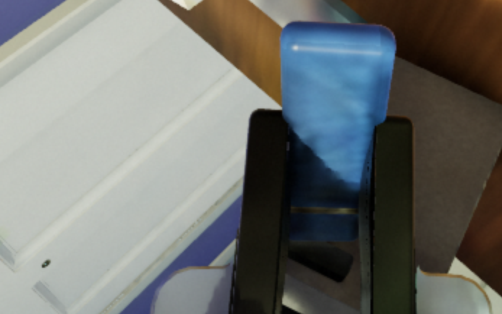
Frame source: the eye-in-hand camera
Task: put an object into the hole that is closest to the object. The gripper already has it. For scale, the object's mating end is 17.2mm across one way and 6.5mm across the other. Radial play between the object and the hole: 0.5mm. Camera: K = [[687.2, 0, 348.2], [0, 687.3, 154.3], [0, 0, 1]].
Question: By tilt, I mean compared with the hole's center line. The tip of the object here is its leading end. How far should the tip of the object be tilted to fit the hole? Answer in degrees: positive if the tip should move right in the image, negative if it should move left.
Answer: -2°

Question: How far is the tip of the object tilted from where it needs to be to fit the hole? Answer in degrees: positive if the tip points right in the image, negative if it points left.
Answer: +2°

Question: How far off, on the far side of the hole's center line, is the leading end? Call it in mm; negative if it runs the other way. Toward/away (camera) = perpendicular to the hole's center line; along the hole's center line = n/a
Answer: 0

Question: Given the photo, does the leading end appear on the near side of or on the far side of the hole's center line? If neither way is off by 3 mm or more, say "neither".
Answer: neither

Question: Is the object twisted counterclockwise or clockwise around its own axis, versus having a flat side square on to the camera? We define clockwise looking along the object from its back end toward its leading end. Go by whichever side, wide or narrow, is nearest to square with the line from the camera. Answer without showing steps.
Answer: counterclockwise

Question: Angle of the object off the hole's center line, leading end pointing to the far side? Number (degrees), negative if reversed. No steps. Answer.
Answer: -10

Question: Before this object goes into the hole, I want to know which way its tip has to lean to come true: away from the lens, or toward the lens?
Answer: Away from the lens

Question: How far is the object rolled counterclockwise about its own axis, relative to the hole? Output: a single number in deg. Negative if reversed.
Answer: 27

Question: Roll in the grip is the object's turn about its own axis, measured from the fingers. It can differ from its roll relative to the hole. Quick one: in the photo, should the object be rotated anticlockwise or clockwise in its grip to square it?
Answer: It should be rotated clockwise in its grip.

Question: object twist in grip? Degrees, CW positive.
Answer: -4°
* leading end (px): [320, 233]
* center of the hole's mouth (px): [314, 253]
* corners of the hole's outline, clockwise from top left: [286, 222], [356, 257], [342, 285], [271, 249]
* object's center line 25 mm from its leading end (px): [329, 162]
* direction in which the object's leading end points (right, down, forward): [-0.10, 0.61, 0.79]
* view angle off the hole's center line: 19°
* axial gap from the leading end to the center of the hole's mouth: 14 mm
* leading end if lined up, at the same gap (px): [318, 232]
